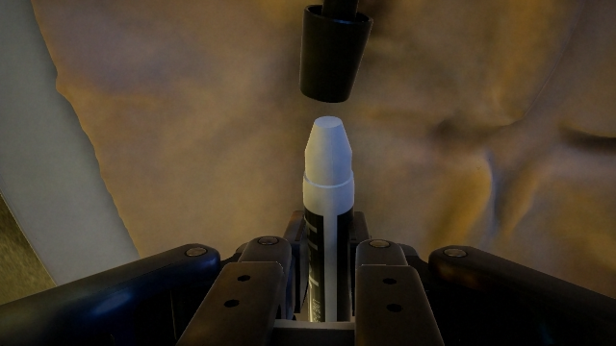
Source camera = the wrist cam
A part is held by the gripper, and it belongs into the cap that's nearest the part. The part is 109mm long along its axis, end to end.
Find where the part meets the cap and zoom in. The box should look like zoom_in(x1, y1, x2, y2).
zoom_in(200, 60, 440, 300)
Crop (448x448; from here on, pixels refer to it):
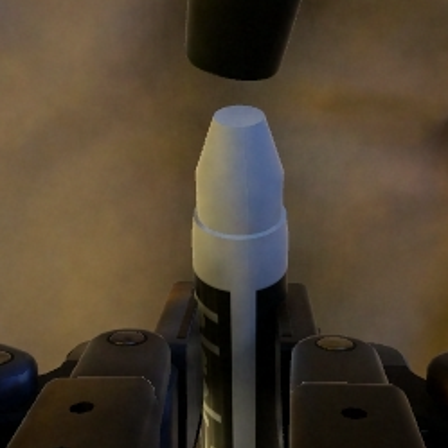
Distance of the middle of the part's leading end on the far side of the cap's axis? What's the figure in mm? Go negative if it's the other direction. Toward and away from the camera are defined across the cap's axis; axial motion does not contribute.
-9.8
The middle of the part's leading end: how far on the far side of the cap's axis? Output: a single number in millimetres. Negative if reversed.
-9.8
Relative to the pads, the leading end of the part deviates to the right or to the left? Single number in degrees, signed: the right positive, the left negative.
0
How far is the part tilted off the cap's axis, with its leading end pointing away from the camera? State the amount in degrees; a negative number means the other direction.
0
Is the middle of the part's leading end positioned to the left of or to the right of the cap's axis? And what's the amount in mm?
Right, 2.7 mm
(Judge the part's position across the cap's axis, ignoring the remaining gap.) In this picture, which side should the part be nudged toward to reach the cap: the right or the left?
It should be nudged toward the left.
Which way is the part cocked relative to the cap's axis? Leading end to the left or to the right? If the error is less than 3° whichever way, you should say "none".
Left
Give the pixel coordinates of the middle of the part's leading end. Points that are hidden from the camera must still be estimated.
(238, 115)
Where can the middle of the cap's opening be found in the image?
(232, 60)
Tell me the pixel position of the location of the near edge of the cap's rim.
(228, 77)
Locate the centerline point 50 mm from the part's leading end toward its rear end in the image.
(240, 350)
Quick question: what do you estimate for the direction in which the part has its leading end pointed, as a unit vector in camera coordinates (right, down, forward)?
[-0.04, -0.84, -0.54]
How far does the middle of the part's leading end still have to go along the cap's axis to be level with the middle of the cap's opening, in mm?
4.9 mm
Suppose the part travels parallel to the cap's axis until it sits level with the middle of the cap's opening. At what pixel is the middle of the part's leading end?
(244, 87)
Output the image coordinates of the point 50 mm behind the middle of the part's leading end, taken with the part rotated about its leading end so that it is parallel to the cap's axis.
(194, 344)
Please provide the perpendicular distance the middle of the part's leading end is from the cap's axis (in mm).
10.1 mm
